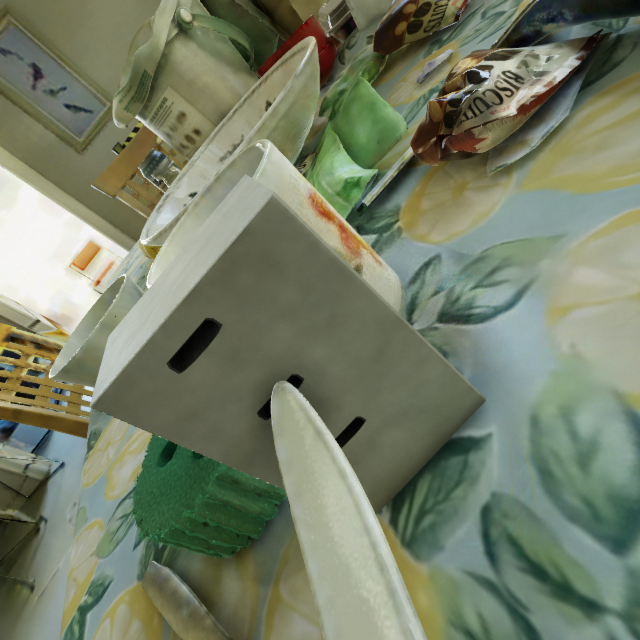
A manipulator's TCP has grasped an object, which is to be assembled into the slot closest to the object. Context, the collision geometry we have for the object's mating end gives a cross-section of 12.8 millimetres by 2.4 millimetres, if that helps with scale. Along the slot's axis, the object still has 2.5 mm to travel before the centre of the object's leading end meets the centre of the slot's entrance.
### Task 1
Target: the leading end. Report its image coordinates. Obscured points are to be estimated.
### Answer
x=278, y=383
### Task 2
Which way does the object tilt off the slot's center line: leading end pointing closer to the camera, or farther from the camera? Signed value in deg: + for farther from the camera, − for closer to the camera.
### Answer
-1.3
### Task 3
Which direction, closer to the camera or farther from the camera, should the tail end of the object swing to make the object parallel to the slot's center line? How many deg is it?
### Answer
closer, 1.3°
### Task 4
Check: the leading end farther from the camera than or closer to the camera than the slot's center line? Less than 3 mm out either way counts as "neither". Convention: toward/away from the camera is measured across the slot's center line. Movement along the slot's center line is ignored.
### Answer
closer
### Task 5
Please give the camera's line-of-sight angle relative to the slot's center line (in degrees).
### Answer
39.2°
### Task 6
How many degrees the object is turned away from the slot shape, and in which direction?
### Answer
5.6° clockwise
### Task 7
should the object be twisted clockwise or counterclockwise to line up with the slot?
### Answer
counterclockwise
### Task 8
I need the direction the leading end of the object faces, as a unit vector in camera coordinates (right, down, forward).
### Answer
[-0.32, -0.45, 0.84]
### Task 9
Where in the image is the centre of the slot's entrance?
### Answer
x=280, y=397
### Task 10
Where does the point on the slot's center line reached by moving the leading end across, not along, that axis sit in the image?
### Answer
x=283, y=402
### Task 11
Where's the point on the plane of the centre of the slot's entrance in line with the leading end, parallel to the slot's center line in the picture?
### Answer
x=275, y=378
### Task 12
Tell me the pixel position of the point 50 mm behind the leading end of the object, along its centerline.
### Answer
x=352, y=572
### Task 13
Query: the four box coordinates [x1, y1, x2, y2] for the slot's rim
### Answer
[258, 376, 301, 418]
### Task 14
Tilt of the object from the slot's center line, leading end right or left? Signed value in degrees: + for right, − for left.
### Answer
+1.4
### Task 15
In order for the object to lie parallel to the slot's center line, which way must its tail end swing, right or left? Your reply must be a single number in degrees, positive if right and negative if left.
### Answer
+1.4
